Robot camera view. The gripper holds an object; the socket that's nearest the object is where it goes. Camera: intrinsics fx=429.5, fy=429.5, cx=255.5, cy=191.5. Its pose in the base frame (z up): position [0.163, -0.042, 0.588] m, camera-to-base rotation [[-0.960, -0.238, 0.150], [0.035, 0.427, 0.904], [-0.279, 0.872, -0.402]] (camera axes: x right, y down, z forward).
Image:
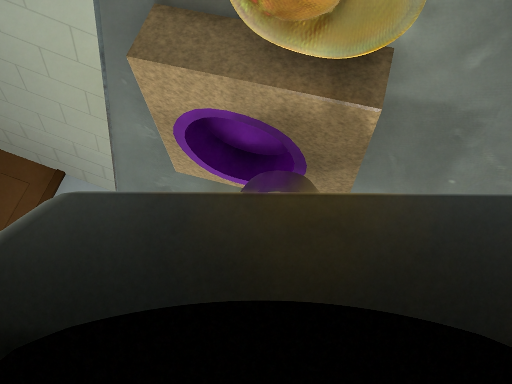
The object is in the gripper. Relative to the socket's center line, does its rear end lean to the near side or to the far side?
near side

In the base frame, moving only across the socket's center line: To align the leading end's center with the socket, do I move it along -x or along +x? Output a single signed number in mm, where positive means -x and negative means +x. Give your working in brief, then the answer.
Move right ≈ -21.6 mm, along [-0.99, 0.17, 0.00]
Move to the far side ≈ 3.1 mm, along [0.17, 0.99, 0.00]
x: -21.6 × -0.99 + 3.1 × 0.17 = 21.9 mm
So: -21.9

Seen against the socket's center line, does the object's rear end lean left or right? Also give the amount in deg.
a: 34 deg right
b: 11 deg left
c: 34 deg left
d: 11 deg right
d

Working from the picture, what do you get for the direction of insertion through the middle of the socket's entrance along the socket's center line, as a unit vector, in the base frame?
[0.00, 0.00, -1.00]

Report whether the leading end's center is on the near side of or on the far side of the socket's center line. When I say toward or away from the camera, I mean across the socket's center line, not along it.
near side

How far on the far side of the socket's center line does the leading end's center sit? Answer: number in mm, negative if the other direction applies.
-3.1

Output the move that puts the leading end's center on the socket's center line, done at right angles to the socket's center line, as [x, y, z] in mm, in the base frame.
[21.8, -0.6, 0.0]

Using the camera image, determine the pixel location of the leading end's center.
x=278, y=197

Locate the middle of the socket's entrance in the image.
x=238, y=153

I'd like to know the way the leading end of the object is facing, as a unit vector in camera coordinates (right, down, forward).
[0.03, -0.71, 0.70]

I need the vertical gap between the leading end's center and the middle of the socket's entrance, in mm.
15.0 mm

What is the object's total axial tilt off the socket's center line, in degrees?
24 deg
